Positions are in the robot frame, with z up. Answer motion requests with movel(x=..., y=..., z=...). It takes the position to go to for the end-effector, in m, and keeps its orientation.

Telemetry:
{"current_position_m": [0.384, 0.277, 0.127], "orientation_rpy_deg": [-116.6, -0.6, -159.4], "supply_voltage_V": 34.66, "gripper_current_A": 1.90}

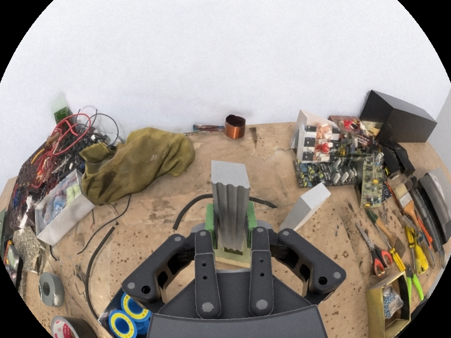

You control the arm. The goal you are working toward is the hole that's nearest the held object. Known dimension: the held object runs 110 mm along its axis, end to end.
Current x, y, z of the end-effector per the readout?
[0.384, 0.277, 0.127]
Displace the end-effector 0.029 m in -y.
movel(x=0.384, y=0.248, z=0.127)
